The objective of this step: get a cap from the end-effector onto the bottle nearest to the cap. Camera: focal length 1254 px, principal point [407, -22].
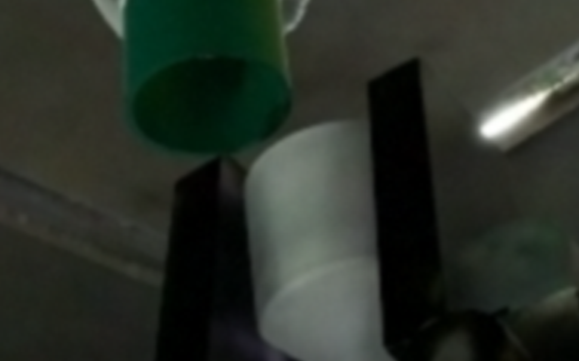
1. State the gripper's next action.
Move the cap 14.6 mm to the left and 2.6 mm nearer to the camera. Then slide it straight on.
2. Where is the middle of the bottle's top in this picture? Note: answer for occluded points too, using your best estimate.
[209, 106]
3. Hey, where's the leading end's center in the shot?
[341, 181]
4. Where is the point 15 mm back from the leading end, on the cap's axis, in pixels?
[358, 291]
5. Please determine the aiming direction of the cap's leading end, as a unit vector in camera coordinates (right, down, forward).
[-0.17, -0.69, 0.71]
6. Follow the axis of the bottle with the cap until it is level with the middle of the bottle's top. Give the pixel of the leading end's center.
[329, 105]
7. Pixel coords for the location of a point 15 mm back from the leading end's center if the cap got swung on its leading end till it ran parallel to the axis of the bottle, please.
[358, 292]
